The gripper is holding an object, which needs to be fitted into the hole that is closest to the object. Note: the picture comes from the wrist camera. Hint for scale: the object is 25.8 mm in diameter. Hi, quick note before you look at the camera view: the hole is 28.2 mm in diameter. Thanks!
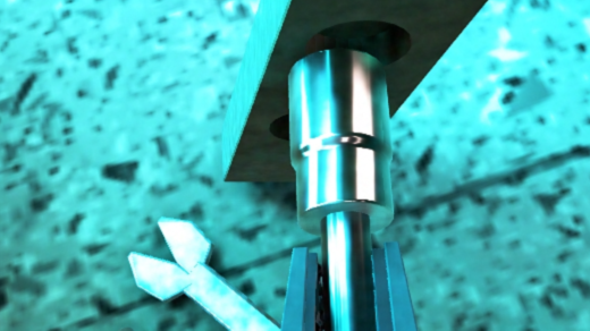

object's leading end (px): (336, 75)
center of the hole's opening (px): (358, 47)
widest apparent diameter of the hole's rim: 108 px
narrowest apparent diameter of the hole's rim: 50 px
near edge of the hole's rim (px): (357, 20)
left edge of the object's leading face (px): (288, 79)
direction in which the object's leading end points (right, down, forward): [-0.07, -0.87, 0.49]
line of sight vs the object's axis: 56.5 degrees
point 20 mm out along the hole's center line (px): (365, 117)
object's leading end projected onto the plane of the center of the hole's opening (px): (335, 61)

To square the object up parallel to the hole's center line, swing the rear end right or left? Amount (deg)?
right, 1.0 degrees

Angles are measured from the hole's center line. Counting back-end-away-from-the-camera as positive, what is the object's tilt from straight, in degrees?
-7.9 degrees

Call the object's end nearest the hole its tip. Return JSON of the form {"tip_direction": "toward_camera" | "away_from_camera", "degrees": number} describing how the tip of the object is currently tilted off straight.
{"tip_direction": "away_from_camera", "degrees": 7.9}

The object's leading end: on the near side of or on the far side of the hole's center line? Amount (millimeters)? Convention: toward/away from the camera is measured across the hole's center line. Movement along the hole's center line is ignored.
far side, 6.6 mm

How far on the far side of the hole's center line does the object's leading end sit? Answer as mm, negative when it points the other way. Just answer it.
6.6

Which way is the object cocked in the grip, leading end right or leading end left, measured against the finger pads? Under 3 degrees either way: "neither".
neither
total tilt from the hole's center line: 8.0 degrees
